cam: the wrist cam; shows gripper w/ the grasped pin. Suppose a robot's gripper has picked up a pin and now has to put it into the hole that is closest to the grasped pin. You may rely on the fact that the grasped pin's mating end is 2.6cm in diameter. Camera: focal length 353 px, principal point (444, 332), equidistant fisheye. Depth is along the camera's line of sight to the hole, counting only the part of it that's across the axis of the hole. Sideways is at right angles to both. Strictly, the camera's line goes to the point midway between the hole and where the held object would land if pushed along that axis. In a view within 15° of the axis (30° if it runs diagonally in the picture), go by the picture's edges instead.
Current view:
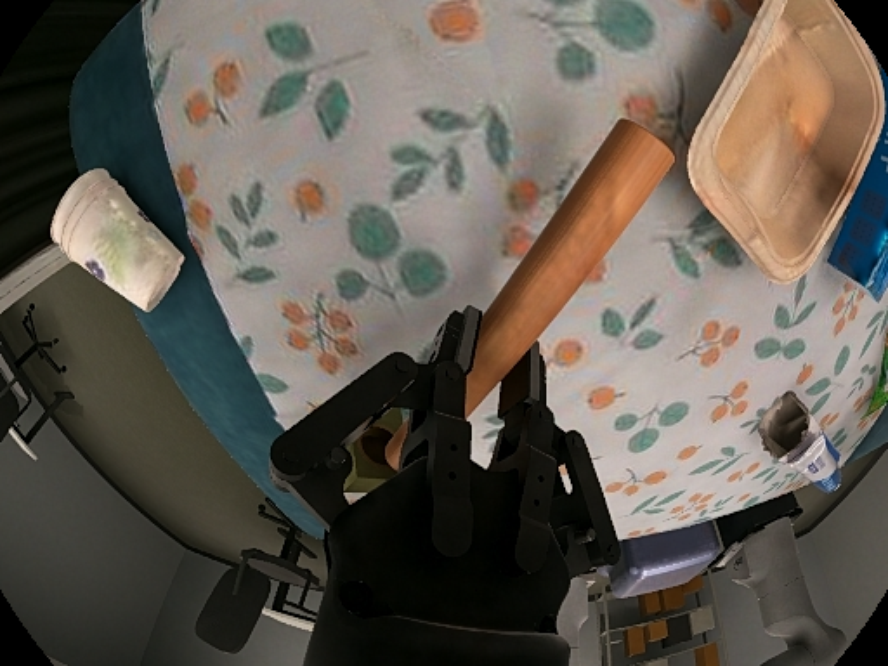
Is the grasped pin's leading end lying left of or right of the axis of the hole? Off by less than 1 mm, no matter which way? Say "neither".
Right

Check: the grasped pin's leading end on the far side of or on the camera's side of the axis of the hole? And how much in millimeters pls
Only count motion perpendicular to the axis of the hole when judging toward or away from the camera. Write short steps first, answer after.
Leading end at (402, 457), hole at (381, 445)
Gap along the axis ≈ 9.4 mm
Pushed straight in, it lands at (395, 462)
Its miss has a component of 2.4 px towards the camera
Scale that way ≈ 1.15 px/mm
Offset = 2.4 / 1.15 = 2.1 mm
Final answer: Camera's side, 2.1 mm

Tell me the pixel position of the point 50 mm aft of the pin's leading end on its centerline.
(436, 415)

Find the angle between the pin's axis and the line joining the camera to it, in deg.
37°

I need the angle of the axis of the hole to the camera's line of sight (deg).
38°

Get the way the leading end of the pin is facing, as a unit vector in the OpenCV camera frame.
[-0.46, 0.70, 0.55]

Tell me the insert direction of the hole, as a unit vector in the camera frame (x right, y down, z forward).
[-0.53, 0.67, 0.52]

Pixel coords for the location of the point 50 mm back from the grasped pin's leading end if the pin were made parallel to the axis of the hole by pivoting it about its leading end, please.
(442, 417)
